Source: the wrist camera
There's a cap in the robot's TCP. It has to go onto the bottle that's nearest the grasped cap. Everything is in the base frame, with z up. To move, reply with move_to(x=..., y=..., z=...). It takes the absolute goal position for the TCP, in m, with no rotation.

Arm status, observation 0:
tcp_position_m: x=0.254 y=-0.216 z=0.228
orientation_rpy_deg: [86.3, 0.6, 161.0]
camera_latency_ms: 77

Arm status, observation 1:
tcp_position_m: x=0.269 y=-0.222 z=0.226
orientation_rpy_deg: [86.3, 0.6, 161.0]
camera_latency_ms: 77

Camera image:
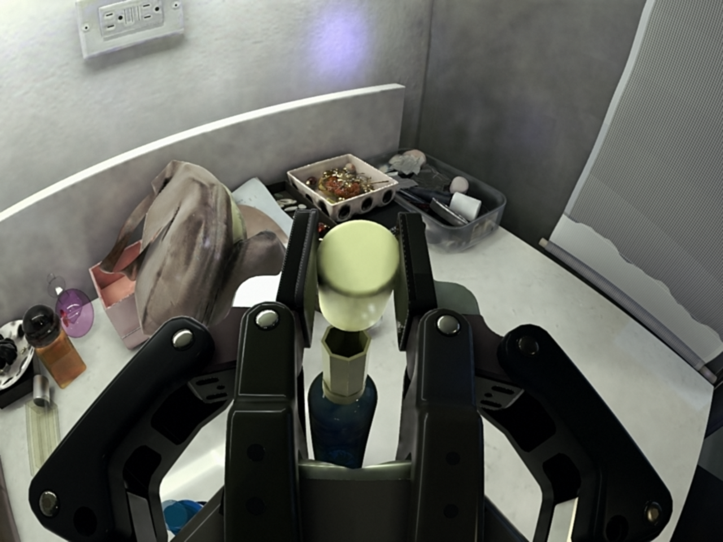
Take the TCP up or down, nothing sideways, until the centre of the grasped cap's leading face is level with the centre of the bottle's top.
move_to(x=0.269, y=-0.222, z=0.204)

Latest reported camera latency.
77 ms

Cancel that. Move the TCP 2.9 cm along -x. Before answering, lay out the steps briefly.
Now at x=0.269 y=-0.222 z=0.226
Move by x=-0.029 y=0.000 z=0.000
x: 0.269 - 0.029 = 0.240
y: -0.222 + 0.000 = -0.222
z: 0.226 + 0.000 = 0.226
Answer: move_to(x=0.240, y=-0.222, z=0.226)
